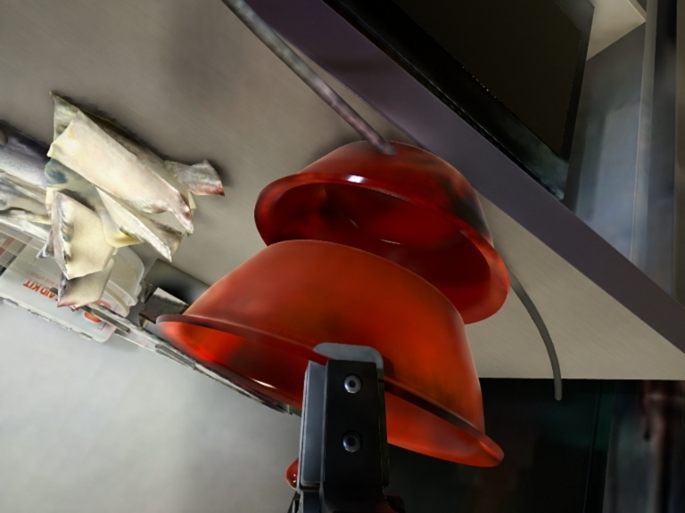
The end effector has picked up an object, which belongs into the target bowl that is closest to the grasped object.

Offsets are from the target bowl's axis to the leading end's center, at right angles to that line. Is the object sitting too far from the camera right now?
No
